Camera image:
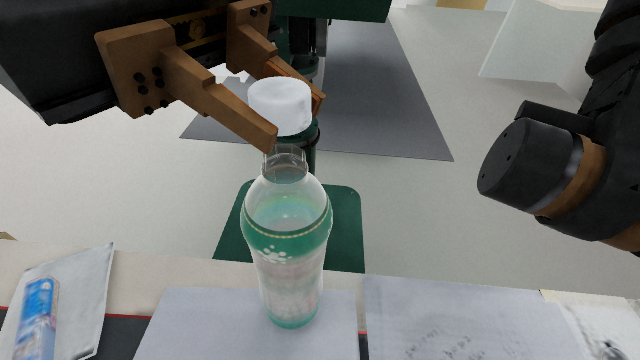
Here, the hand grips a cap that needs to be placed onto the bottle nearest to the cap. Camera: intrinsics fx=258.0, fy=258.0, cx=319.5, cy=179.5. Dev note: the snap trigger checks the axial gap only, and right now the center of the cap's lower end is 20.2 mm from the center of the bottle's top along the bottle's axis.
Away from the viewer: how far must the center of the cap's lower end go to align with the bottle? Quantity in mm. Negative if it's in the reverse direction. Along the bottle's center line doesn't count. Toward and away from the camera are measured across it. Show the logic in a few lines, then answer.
Bottom at [281, 119], bottle at [284, 156]
Gap along the axis ≈ 20.2 mm
Pushed straight on, it lands at [283, 150]
Its miss has a component of 5.5 px away from the viewer
Scale that way ≈ 1.14 px/mm
Offset = 5.5 / 1.14 = 4.8 mm
Answer: -4.8
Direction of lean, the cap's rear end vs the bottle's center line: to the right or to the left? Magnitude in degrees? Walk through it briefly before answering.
Bottom at [281, 119]
10 mm back along its center line: [280, 100]
If it were straight, that would be at [280, 100]
The difference has a component of 0.2 px to the left
At about 2.12 px/mm, that's 0.2 / 2.12 = 0.1 mm
Its rear end leans asin(0.1 / 10) = 1° that way, so its bottom points to the right
Answer: 1° left
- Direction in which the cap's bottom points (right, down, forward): [-0.04, 0.71, 0.70]
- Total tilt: 1°
